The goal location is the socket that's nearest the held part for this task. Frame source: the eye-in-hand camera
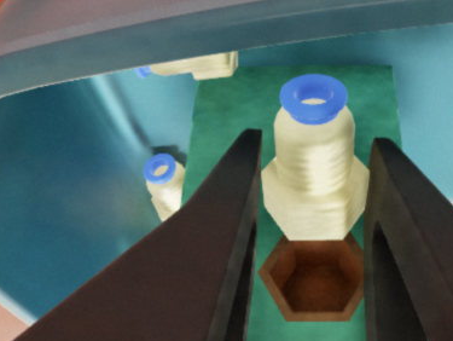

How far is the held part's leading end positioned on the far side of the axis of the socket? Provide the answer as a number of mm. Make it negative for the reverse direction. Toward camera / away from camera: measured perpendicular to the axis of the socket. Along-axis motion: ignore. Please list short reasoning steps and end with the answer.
Leading end at [315, 207], socket at [317, 272]
Gap along the axis ≈ 19.6 mm
Pushed straight in, it lands at [316, 256]
Its miss has a component of 15.8 px to the far side
Scale that way ≈ 4.3 px/mm
Offset = 15.8 / 4.3 = 3.7 mm
=> 3.7

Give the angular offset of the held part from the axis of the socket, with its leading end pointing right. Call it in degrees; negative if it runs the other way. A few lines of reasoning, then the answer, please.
Leading end at [315, 207]
20 mm back along its center line: [314, 121]
If it were straight, that would be at [315, 141]
The difference has a component of 0.6 px left
At about 6.29 px/mm, that's 0.6 / 6.29 = 0.1 mm
Its back end leans asin(0.1 / 20) = 0° that way
=> 0

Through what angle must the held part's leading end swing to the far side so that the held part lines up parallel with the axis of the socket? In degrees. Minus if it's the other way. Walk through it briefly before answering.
If it were straight, the held part would be seen about 31° from end-on
It's seen about 44° from end-on
Its back end leans 44 - 31 = 13° to the far side, so its leading end points to the near side
=> 13

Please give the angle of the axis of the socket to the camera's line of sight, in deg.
25 deg

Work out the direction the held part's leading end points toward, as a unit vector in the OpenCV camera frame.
[0.05, 0.73, 0.68]

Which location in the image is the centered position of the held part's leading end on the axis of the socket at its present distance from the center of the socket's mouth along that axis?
[317, 225]
